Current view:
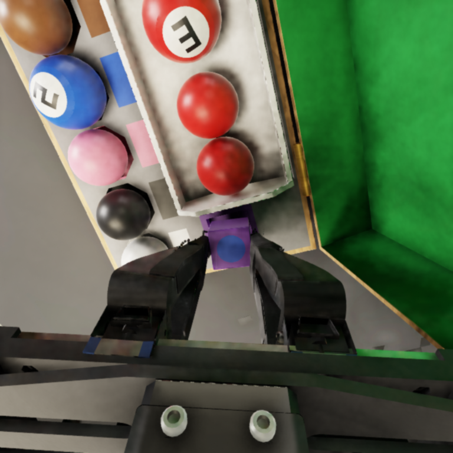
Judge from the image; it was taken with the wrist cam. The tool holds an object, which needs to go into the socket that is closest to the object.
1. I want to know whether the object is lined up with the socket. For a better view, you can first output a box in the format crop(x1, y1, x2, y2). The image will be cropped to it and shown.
crop(180, 180, 280, 280)
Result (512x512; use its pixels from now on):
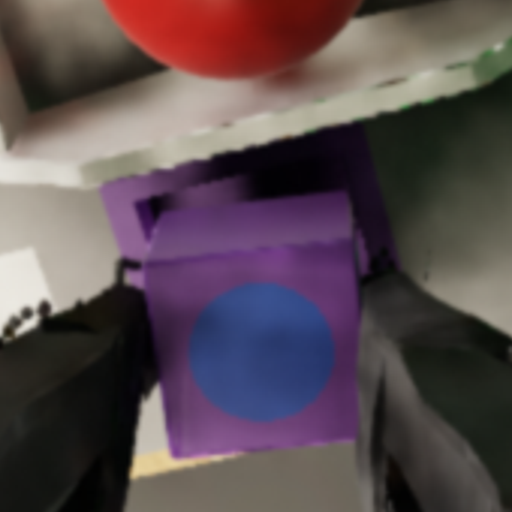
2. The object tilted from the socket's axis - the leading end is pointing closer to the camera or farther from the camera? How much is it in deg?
Farther, 8 deg
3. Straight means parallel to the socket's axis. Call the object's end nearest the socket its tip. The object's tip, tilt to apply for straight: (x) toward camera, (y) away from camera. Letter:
x
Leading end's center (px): (264, 291)
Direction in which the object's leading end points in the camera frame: [0.03, -0.25, 0.97]
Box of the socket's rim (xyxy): [132, 151, 389, 382]
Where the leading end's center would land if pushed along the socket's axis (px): (266, 271)
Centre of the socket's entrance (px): (263, 271)
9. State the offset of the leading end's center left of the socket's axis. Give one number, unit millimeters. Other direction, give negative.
-0.4
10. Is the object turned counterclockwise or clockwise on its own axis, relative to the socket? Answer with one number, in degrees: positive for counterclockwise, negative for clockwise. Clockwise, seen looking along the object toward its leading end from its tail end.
-7
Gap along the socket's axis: 5.7 mm
